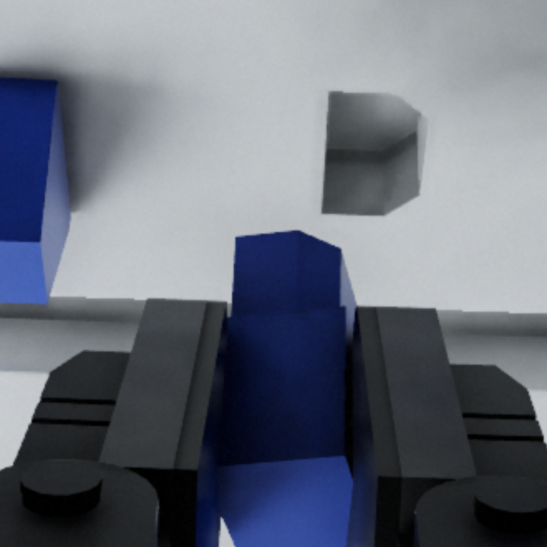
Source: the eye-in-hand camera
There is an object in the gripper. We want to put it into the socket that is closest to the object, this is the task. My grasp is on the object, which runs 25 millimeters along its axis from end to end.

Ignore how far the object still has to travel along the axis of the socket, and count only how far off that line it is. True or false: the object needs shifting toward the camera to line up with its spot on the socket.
False
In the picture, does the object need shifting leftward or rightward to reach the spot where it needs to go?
It needs shifting rightward.
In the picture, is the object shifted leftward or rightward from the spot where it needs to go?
It's shifted leftward.
